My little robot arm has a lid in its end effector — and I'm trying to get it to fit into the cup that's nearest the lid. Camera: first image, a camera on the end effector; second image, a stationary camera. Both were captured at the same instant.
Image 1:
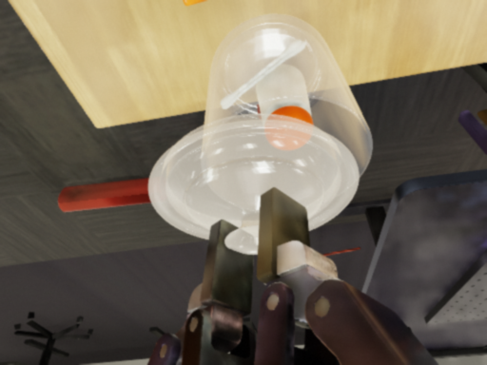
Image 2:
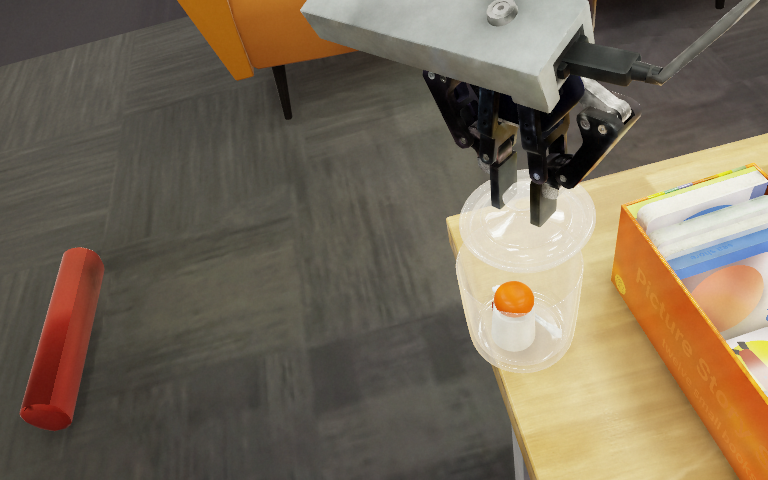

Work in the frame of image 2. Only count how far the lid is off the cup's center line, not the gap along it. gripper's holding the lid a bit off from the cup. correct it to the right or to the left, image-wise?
to the left
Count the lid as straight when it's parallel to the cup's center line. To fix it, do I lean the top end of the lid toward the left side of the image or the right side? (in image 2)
Right side
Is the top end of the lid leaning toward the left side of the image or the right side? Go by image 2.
Left side
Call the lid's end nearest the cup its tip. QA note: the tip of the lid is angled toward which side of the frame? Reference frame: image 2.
Right
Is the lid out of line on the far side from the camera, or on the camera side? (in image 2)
On the far side from the camera, 19.8 mm.
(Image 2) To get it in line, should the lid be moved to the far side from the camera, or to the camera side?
To the camera side, 19.8 mm.
